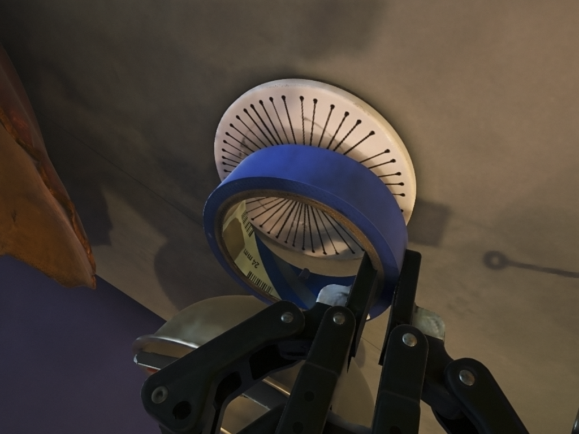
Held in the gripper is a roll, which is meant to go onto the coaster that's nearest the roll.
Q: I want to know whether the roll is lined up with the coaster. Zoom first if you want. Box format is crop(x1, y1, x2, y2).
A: crop(180, 0, 540, 360)
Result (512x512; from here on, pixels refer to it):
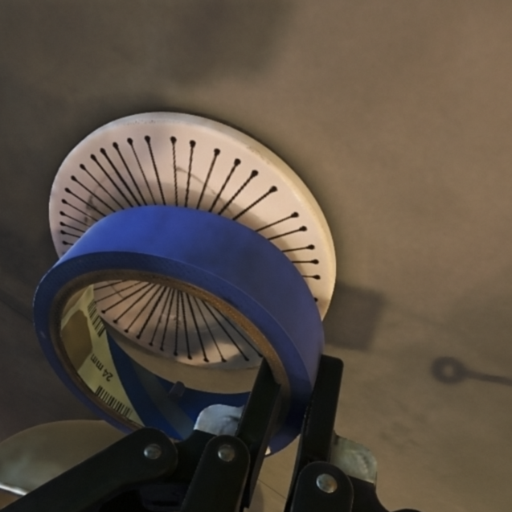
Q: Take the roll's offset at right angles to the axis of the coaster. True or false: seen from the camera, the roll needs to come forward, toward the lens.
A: True
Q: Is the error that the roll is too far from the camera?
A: Yes
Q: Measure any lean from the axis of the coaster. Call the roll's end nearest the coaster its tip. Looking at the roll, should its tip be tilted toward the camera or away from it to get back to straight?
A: toward
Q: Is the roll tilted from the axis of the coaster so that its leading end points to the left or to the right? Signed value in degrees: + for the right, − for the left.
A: 0
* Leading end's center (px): (187, 322)
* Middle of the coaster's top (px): (177, 267)
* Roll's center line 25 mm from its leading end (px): (160, 373)
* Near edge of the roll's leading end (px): (247, 225)
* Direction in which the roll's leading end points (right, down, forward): [0.38, -0.63, 0.67]
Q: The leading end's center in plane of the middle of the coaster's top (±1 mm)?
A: No
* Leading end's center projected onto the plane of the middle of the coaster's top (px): (196, 304)
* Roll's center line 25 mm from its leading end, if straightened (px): (159, 374)
